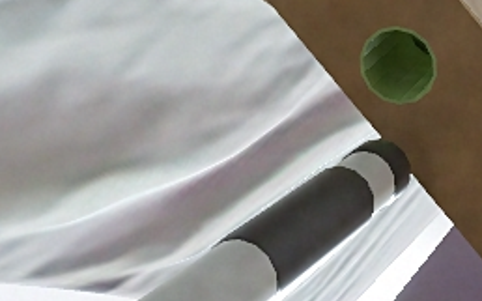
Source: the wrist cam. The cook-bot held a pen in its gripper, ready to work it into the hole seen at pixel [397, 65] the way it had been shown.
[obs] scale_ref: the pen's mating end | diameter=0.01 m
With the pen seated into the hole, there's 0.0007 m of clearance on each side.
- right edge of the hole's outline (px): (433, 68)
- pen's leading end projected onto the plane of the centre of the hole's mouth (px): (392, 156)
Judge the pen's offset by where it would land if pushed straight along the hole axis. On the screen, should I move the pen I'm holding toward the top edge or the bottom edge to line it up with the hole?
top
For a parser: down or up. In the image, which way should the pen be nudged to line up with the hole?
up
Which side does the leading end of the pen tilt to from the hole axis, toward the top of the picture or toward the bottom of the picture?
down
